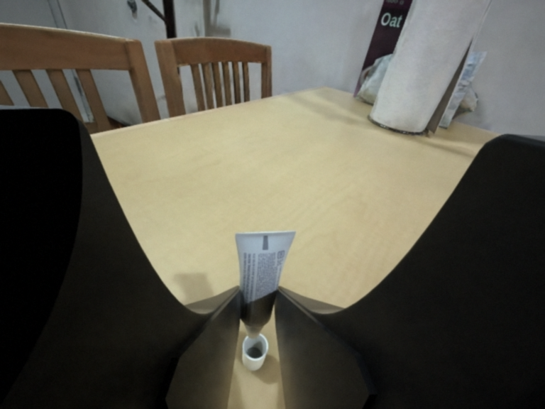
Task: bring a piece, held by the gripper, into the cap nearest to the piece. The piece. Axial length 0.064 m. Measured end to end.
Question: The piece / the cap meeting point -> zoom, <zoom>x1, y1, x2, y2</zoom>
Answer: <zoom>190, 270, 290, 370</zoom>
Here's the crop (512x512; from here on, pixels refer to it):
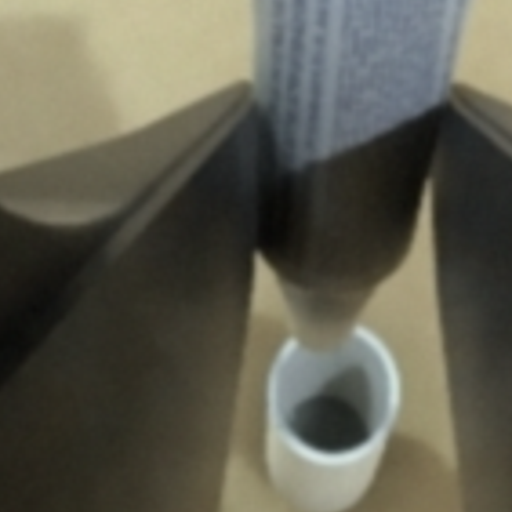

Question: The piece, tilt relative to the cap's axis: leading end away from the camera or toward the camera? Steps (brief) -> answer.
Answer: If it were straight, the piece would be seen about 23° from end-on
It's seen about 34° from end-on
Its rear end leans 34 - 23 = 11° away from the camera, so its leading end points toward the camera
Final answer: toward

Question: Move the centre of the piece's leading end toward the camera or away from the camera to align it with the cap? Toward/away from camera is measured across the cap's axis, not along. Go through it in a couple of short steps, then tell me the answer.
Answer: Leading end at [321, 324], cap at [334, 389]
Gap along the axis ≈ 20.6 mm
Pushed straight in, it lands at [306, 406]
Its miss has a component of 23.0 px toward the camera
Scale that way ≈ 9.68 px/mm
Offset = 23.0 / 9.68 = 2.4 mm
Final answer: away

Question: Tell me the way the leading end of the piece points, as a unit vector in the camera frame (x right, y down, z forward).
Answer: [-0.12, 0.88, 0.46]

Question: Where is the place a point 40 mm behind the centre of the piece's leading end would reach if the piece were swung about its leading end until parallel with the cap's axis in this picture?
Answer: [361, 105]
